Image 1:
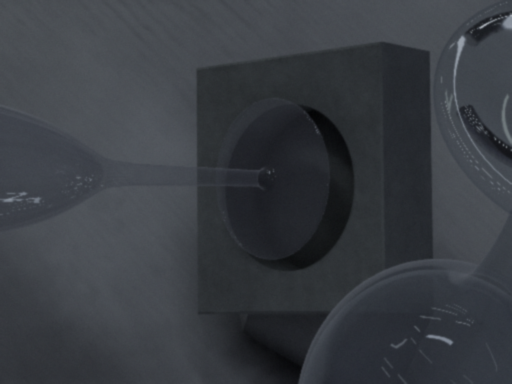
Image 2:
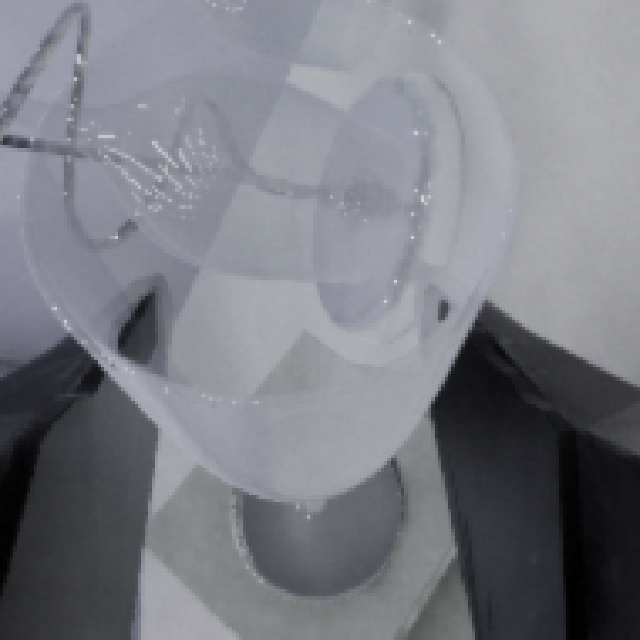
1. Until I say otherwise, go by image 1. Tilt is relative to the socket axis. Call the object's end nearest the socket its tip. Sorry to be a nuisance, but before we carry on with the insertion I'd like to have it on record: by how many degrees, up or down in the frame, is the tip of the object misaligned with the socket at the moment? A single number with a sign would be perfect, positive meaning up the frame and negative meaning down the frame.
+2°
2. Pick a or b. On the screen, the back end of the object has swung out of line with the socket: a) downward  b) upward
a
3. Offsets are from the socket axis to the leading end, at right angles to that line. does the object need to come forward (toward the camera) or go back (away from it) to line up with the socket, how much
forward, 3 mm
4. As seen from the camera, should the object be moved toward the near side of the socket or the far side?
near
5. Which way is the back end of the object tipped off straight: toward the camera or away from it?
The back end is tipped away from the camera.
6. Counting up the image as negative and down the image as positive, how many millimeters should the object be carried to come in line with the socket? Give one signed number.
+3 mm
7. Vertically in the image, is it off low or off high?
High
